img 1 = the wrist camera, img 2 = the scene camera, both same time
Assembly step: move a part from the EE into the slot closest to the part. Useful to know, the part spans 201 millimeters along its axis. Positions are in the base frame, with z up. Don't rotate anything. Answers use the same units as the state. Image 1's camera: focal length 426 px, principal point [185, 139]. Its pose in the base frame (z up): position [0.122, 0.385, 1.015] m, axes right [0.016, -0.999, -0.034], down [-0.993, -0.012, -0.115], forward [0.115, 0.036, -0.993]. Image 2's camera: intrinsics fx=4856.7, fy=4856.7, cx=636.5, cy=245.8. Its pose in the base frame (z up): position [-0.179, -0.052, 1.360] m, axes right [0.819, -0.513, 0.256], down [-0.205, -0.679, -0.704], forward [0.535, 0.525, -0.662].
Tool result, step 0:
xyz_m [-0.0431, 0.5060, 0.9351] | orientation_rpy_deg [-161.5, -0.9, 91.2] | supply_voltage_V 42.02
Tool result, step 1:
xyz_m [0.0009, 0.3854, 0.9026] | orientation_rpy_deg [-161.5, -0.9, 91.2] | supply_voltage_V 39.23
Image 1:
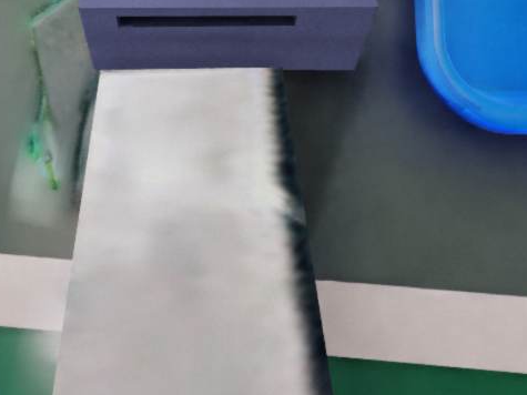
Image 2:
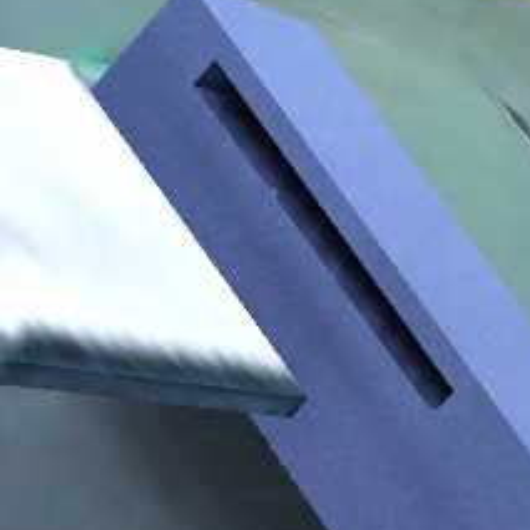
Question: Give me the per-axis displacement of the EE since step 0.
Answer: [0.0440, -0.1206, -0.0325]
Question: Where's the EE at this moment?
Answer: [0.0009, 0.3854, 0.9026]
